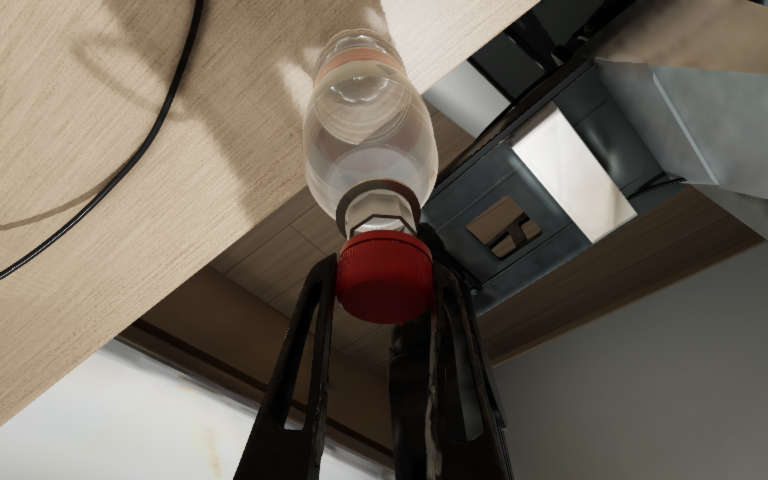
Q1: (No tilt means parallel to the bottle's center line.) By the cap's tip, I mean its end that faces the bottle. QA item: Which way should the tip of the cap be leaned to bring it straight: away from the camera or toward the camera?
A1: The tip should be leaned 11.5° away from the camera.
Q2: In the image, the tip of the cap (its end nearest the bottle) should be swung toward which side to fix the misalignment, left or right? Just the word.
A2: left
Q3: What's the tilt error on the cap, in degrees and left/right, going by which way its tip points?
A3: 9.3° right
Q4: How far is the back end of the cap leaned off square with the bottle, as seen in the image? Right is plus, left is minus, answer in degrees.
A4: -9.3°
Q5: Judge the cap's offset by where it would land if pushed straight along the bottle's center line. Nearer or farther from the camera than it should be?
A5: nearer
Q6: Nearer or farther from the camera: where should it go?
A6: farther
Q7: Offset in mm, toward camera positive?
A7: 2 mm
